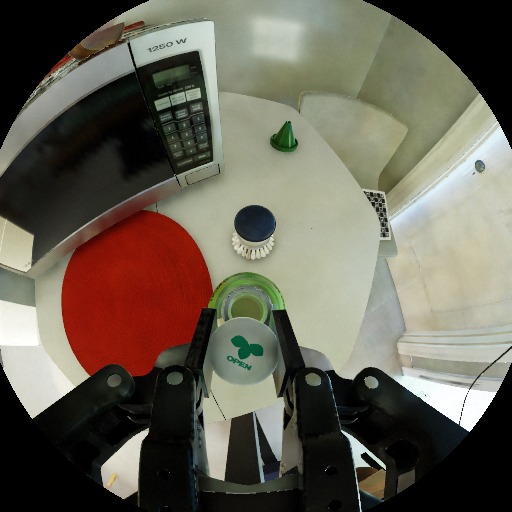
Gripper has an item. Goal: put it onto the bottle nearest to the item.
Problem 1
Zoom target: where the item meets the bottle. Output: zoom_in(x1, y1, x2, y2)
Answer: zoom_in(140, 200, 340, 400)
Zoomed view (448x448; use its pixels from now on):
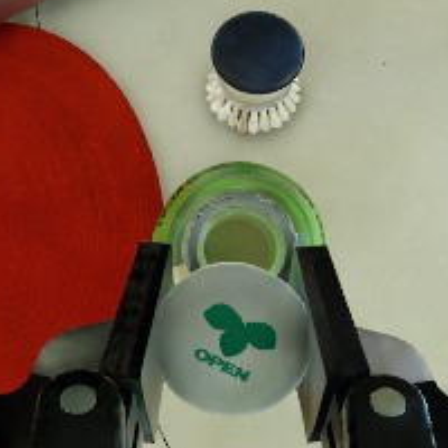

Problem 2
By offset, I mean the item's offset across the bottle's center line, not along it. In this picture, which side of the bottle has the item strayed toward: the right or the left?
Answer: It has strayed toward the left.

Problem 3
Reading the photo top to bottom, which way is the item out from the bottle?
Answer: Toward the bottom

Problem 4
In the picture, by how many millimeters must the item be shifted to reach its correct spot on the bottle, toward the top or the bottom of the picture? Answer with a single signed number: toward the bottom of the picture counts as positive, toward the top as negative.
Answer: -18 mm

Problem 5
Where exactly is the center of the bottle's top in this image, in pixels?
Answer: (241, 249)

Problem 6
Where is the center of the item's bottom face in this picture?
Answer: (231, 328)

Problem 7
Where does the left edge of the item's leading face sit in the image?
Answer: (162, 326)

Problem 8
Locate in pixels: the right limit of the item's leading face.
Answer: (299, 327)

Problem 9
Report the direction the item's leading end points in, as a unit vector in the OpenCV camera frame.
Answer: [-0.08, 0.30, 0.95]

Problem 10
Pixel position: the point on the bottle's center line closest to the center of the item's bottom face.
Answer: (242, 249)
